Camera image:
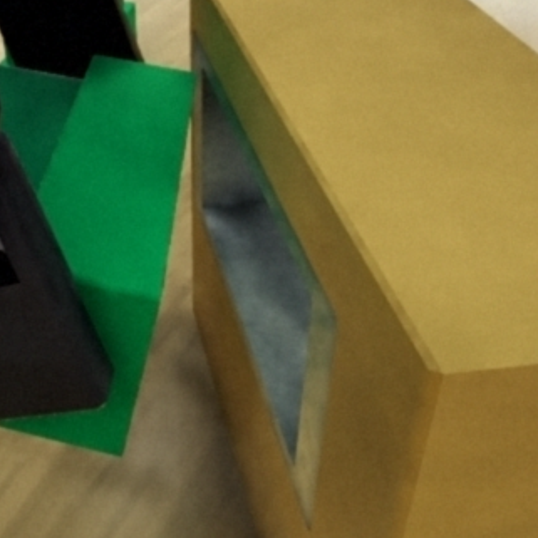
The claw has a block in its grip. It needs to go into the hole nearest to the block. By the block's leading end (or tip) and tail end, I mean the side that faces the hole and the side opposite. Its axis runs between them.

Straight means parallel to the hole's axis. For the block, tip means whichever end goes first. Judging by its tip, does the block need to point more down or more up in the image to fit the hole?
up
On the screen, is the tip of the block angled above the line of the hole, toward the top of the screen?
No
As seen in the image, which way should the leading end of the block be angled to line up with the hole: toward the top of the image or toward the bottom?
top
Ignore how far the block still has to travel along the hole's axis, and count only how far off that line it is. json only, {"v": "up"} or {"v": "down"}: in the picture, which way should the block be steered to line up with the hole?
{"v": "down"}
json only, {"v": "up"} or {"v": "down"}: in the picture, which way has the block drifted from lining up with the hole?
{"v": "up"}
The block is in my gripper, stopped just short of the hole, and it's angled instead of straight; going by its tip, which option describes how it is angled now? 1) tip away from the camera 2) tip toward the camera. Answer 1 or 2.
2
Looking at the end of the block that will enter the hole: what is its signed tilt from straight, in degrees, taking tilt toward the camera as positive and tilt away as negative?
4°
